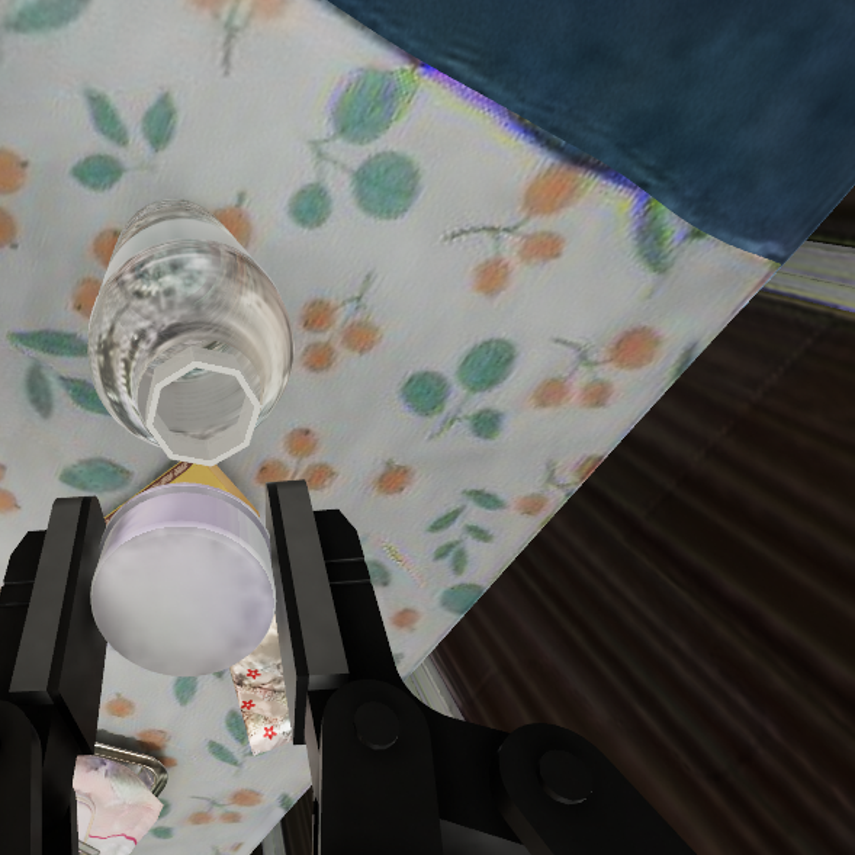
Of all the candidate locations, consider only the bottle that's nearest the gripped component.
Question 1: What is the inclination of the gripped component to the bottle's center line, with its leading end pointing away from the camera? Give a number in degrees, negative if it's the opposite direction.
+6.1

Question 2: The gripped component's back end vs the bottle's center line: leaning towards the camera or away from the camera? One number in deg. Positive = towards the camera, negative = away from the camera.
+6.1

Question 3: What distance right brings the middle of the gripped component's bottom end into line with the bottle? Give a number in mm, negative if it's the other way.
+7.1

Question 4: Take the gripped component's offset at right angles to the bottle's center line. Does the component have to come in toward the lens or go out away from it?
in

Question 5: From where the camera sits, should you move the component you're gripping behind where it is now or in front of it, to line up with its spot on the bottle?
In front
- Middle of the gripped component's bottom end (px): (186, 560)
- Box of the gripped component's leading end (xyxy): [99, 481, 274, 631]
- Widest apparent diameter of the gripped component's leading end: 174 px
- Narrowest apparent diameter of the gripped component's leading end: 149 px
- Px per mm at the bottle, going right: 4.5
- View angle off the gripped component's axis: 32.4°

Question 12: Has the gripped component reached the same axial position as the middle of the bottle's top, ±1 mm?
No
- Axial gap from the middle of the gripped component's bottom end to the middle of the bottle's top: 35.2 mm
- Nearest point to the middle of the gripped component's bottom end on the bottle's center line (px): (219, 500)
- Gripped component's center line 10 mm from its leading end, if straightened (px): (189, 598)
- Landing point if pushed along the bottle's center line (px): (178, 467)
